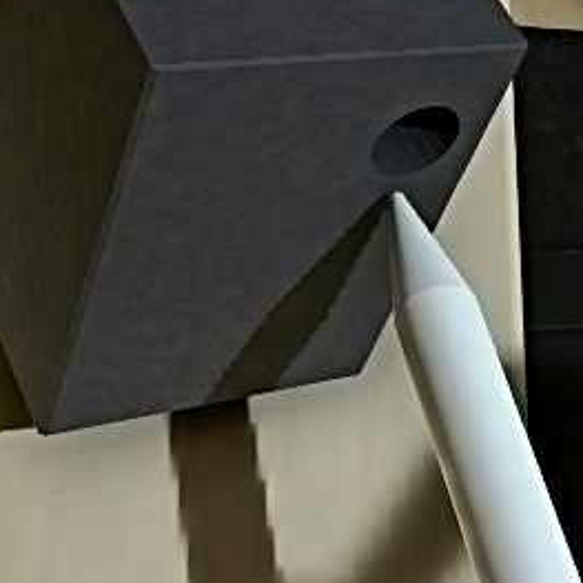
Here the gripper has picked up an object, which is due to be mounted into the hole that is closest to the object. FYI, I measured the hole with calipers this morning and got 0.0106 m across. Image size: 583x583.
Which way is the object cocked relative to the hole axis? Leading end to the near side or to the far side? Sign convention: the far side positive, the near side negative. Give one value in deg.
+9
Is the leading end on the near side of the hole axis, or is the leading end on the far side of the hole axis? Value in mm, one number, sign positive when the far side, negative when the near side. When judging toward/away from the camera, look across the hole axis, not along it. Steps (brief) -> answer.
Leading end at [394, 195], hole at [415, 142]
Gap along the axis ≈ 1.0 mm
Pushed straight in, it lands at [390, 188]
Its miss has a component of 26.9 px to the far side
Scale that way ≈ 5.09 px/mm
Offset = 26.9 / 5.09 = 5.3 mm
So: +5.3
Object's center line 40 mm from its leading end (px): [500, 498]
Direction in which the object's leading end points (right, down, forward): [-0.29, -0.75, 0.59]
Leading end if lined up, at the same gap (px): [419, 149]
